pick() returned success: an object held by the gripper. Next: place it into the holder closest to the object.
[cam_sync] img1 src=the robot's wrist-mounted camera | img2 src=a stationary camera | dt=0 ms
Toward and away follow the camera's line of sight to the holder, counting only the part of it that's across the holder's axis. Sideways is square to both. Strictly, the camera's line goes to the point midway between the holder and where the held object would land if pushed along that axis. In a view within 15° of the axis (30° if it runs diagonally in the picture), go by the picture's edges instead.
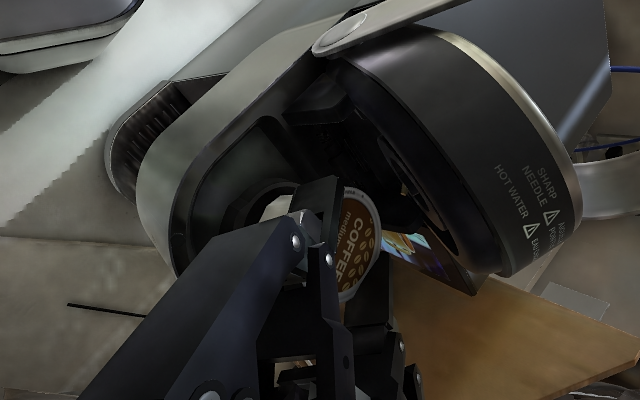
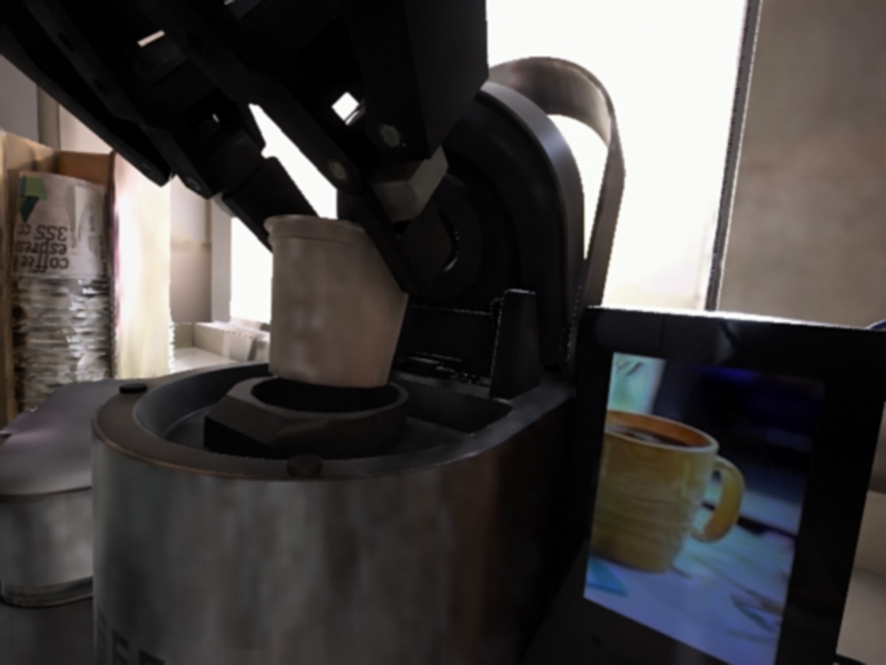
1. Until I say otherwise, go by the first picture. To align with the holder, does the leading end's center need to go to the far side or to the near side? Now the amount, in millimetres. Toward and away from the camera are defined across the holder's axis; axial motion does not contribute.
0 mm
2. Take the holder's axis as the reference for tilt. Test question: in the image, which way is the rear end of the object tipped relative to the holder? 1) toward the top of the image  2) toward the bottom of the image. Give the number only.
1
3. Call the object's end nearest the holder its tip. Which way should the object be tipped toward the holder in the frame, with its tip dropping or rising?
rising
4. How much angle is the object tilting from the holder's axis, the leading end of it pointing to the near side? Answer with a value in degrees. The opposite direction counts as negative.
1
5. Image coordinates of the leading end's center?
(286,229)
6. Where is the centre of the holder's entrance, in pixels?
(282,228)
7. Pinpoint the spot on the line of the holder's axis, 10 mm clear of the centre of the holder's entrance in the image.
(291,233)
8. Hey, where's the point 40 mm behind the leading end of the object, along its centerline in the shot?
(337,243)
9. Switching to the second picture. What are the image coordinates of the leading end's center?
(329,378)
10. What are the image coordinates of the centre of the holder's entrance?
(329,391)
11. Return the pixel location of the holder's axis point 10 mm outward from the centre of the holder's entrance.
(330,360)
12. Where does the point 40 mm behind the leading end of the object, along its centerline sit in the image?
(347,255)
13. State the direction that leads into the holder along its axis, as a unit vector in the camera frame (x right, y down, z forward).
[-0.07, 0.99, 0.11]
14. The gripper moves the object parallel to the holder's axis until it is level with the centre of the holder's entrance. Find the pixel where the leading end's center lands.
(329,390)
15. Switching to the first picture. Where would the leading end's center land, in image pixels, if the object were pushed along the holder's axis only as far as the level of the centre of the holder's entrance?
(282,227)
